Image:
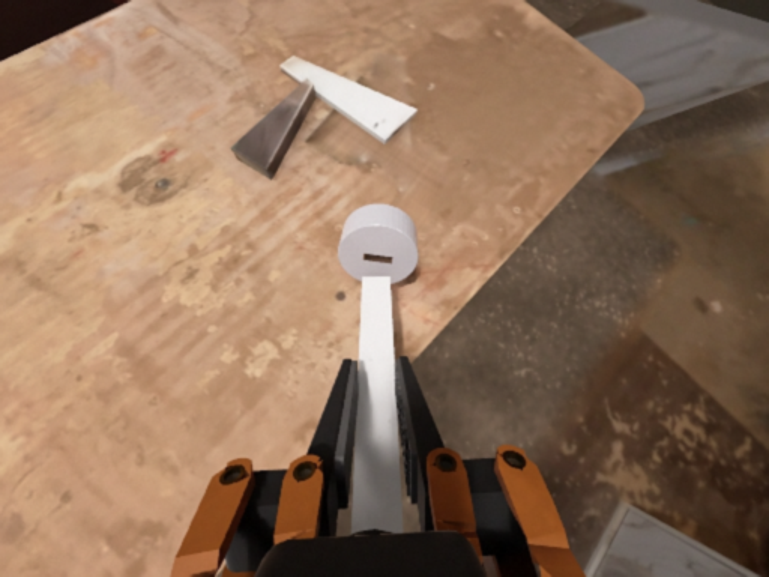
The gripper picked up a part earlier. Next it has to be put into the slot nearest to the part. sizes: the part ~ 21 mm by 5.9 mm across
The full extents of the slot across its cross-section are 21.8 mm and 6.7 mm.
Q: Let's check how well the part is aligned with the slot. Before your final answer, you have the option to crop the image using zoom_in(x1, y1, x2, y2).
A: zoom_in(270, 210, 450, 390)
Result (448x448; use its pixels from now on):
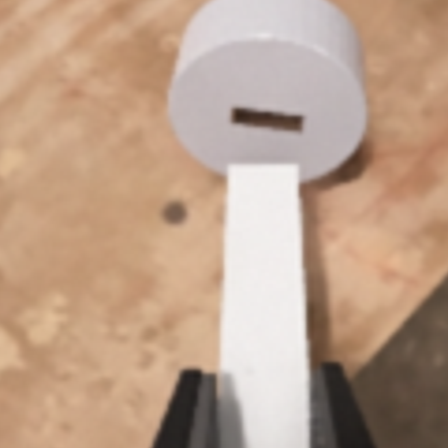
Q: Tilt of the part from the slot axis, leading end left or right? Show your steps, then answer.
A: Leading end at [263, 171]
50 mm back along its center line: [263, 312]
If it were straight, that would be at [250, 312]
The difference has a component of 13.2 px right
At about 3.87 px/mm, that's 13.2 / 3.87 = 3.4 mm
Its tail end leans asin(3.4 / 50) = 4° that way, so its leading end points left
Answer: left
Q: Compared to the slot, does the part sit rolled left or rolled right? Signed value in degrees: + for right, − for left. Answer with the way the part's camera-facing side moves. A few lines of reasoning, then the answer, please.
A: Across its leading end, its midline runs from [229, 171] to [297, 170]
Matched to the slot, that would run from [229, 168] to [296, 173]
So it's rolled about 8° left
Answer: -8
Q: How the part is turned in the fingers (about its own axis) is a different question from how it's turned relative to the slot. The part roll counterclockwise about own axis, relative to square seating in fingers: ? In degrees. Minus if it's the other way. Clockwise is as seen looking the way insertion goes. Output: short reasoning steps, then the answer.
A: Across its leading end, its midline runs from [229, 171] to [297, 170]
Square in the fingers, that would run from [229, 171] to [297, 170]
So it's rolled about 0°
Answer: 0
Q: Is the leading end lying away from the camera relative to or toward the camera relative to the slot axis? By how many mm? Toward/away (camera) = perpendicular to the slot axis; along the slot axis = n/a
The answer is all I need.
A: toward, 0.7 mm
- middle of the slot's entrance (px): [267, 119]
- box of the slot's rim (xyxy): [234, 108, 301, 131]
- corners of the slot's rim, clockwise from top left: [235, 108], [301, 116], [298, 131], [234, 122]
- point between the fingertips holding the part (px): [263, 416]
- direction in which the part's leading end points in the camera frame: [-0.02, -0.75, 0.66]
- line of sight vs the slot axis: 43°
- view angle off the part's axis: 47°
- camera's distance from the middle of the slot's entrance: 22.1 cm
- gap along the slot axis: 24.0 mm
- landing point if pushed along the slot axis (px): [267, 118]
